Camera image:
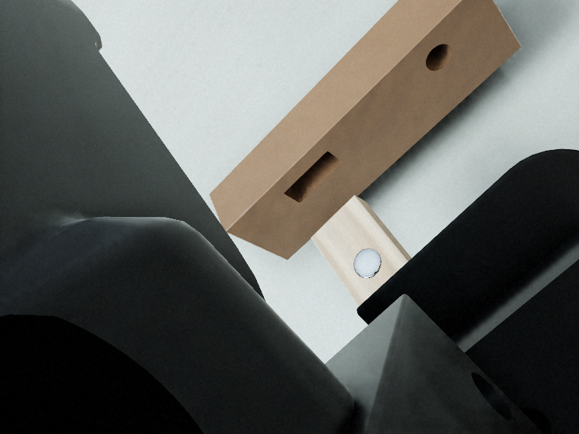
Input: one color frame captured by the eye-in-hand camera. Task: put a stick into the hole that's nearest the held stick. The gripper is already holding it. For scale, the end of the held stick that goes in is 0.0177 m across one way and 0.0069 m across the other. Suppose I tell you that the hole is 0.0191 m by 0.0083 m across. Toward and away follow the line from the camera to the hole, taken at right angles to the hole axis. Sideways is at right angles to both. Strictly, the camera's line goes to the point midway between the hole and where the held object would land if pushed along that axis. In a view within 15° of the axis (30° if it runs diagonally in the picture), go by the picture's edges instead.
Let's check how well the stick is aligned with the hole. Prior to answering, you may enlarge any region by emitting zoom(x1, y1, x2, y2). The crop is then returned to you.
zoom(220, 120, 420, 320)
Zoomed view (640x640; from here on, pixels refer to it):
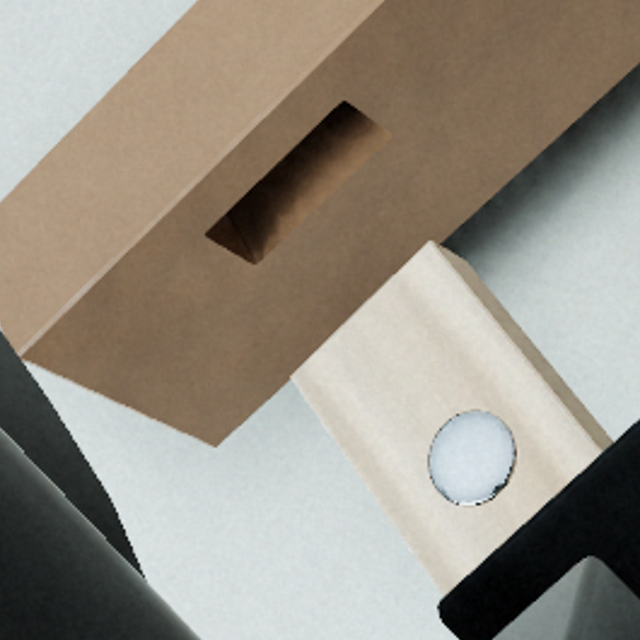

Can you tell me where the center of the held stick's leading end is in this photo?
[377, 318]

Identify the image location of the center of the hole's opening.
[298, 185]

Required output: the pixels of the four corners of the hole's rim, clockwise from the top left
[202, 235], [343, 99], [393, 135], [255, 266]

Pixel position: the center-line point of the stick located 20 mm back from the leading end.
[503, 484]

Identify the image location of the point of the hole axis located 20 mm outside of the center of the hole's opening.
[383, 325]

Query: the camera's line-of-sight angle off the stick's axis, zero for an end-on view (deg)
59°

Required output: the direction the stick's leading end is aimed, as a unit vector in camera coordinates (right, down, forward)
[-0.47, -0.68, 0.56]

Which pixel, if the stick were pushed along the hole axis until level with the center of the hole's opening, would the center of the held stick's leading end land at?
[289, 174]

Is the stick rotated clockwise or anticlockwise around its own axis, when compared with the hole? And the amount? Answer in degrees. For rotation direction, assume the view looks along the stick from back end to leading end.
clockwise, 1°

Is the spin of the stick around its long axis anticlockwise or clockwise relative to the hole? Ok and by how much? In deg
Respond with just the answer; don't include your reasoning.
clockwise, 1°

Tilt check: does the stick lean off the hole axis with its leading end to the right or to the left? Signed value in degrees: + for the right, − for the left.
-5

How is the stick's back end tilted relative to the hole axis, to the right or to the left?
right

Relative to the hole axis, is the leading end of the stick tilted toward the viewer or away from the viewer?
toward

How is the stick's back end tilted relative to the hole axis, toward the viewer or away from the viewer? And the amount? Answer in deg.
away, 7°

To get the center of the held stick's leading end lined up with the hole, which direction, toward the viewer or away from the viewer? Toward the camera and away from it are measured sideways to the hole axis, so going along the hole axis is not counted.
away

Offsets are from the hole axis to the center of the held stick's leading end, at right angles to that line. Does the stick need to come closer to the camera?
No.

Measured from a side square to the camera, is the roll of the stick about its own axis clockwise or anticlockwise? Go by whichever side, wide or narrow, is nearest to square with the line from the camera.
anticlockwise

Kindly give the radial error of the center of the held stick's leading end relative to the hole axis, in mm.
2 mm
